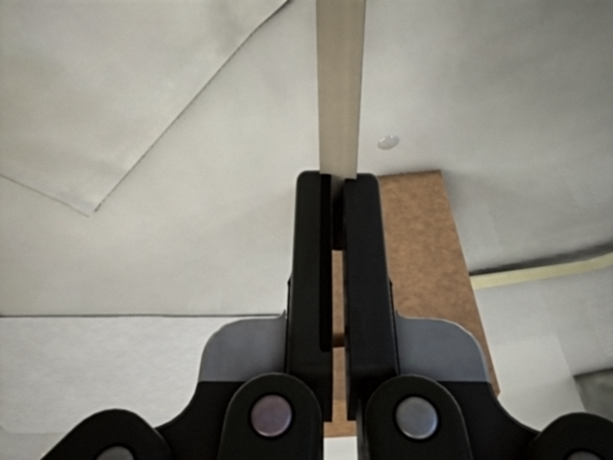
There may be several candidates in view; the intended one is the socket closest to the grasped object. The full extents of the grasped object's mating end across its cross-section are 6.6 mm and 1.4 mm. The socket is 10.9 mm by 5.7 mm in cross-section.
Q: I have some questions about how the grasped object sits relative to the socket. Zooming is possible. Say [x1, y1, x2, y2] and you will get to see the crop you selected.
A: [210, 90, 580, 460]
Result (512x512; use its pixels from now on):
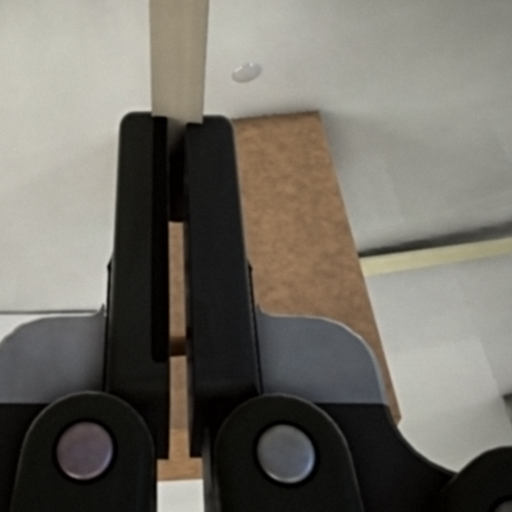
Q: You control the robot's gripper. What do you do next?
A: Swing the grasped object's rear end 5° left and 3° to the near side, pivoting on its leading end. Twist it 9° counterclockwise, as seen from its rear end. Move the grasped object 4.2 mm to the far side. Then push it straight in.
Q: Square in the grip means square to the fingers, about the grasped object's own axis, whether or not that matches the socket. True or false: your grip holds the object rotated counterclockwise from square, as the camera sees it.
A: False
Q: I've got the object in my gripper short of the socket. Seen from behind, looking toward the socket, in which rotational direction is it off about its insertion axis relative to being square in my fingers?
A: Clockwise
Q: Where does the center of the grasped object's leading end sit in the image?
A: (175, 219)
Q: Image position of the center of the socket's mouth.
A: (185, 343)
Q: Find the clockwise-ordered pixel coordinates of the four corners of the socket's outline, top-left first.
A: (158, 333), (209, 329), (212, 354), (160, 357)
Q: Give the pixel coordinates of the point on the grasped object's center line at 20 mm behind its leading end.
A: (177, 122)
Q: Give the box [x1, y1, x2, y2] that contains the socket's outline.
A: [158, 329, 212, 357]
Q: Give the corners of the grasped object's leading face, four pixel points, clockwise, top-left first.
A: (158, 215), (194, 218), (193, 224), (157, 221)
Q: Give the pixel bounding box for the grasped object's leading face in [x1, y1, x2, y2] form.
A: [157, 215, 194, 224]
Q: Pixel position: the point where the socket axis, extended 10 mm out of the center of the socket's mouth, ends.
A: (182, 321)
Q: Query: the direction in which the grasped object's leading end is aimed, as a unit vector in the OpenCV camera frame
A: [0.03, 0.66, 0.75]
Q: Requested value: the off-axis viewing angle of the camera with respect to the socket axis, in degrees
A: 26
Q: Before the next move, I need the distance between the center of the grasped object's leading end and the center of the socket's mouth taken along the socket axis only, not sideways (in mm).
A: 50.5
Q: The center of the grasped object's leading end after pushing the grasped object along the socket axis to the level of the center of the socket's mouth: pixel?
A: (192, 361)
